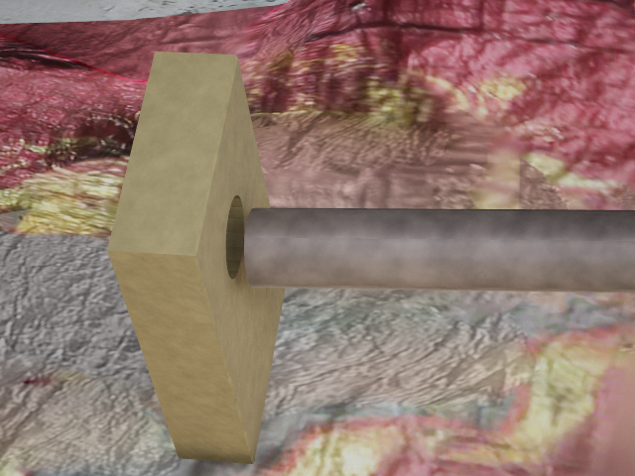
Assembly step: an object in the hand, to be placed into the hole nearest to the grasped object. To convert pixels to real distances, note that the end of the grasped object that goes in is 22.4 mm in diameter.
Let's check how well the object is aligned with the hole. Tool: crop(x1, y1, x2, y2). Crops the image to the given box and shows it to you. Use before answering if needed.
crop(130, 0, 520, 390)
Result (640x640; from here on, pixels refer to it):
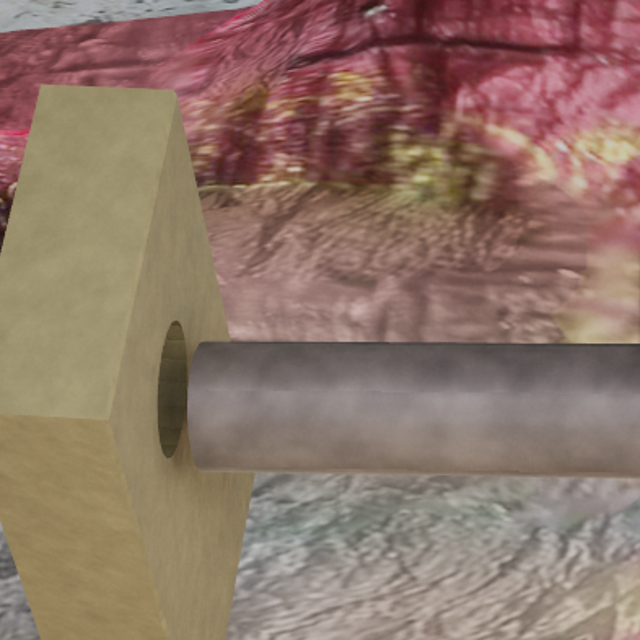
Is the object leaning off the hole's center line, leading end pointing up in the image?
no
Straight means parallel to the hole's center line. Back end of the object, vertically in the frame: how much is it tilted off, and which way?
3°, up
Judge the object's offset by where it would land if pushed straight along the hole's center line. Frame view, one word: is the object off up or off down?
down
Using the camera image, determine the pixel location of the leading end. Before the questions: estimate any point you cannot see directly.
(203, 406)
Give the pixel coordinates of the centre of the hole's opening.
(172, 389)
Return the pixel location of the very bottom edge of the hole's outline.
(168, 458)
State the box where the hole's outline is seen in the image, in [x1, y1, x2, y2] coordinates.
[157, 320, 186, 458]
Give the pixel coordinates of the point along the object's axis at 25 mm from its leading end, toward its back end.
(346, 407)
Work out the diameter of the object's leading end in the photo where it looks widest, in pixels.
129
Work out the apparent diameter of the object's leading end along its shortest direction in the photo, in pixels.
31
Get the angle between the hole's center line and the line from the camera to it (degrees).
78
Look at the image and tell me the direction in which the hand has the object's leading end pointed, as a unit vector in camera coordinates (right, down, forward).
[-0.98, -0.01, 0.21]
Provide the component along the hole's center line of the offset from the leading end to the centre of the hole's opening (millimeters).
5.2
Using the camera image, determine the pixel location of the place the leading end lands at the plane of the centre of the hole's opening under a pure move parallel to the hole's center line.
(173, 404)
